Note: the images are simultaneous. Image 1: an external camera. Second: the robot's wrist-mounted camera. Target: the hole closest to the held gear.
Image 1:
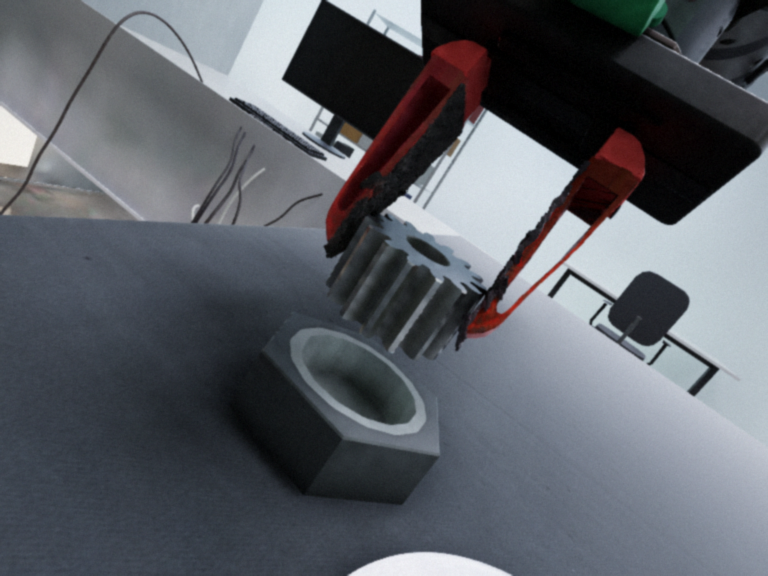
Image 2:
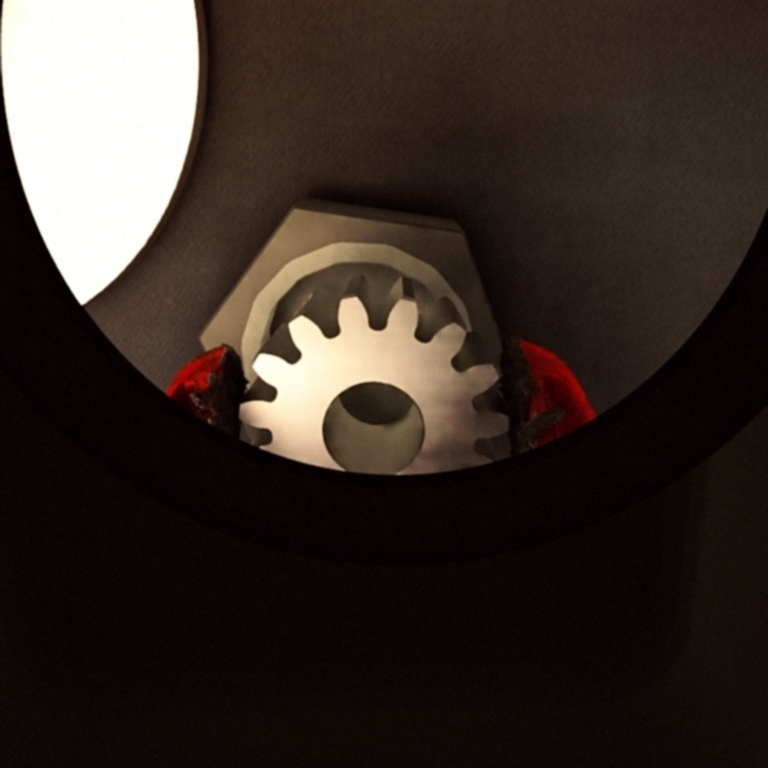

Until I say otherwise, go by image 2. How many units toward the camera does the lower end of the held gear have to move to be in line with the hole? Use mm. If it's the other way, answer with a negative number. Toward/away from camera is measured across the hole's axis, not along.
-2.0
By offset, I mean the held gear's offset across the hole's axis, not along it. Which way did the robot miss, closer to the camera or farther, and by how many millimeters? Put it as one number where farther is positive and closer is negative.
-2.0 mm
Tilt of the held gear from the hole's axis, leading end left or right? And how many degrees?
Right, 2 degrees
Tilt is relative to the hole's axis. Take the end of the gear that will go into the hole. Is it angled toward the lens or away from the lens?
Away from the lens
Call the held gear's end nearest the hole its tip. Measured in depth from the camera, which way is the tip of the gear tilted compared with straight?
Away from the camera
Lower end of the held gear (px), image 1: (384, 315)
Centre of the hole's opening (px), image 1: (360, 376)
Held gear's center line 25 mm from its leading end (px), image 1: (427, 251)
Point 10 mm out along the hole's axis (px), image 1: (376, 353)
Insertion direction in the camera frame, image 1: [-0.52, 0.81, 0.28]
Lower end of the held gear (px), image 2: (377, 386)
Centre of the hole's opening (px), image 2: (359, 359)
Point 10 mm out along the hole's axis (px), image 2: (357, 374)
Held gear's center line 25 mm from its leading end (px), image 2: (373, 430)
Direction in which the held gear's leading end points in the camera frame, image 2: [0.01, -0.27, 0.96]
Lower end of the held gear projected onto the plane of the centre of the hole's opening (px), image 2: (377, 352)
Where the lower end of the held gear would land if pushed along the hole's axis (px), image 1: (348, 369)
